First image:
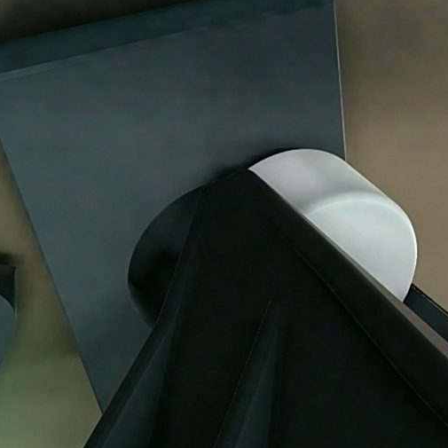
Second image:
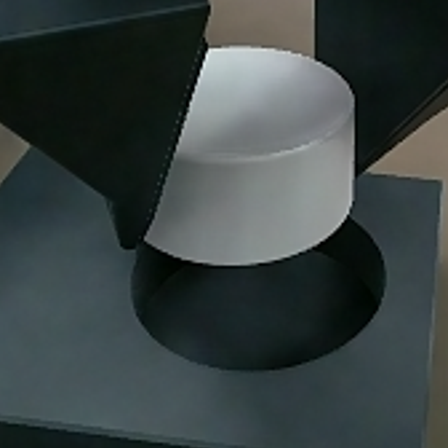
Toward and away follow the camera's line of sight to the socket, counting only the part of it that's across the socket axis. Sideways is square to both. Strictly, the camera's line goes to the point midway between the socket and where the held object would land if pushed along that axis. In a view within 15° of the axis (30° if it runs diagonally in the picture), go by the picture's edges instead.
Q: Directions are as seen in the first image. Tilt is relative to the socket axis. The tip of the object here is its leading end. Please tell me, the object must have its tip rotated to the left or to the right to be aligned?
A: To the right.
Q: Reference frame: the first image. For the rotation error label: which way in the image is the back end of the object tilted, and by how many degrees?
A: Right, 3°
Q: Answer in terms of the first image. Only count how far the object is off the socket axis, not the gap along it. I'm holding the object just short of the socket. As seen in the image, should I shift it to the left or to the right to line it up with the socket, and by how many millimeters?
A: To the left, 14 mm
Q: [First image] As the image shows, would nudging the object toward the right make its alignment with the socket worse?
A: Yes
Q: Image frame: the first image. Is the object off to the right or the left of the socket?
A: It's off to the right.
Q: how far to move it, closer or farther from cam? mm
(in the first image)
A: farther, 2 mm
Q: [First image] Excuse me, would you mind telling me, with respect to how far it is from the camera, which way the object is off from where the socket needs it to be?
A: Too near the camera
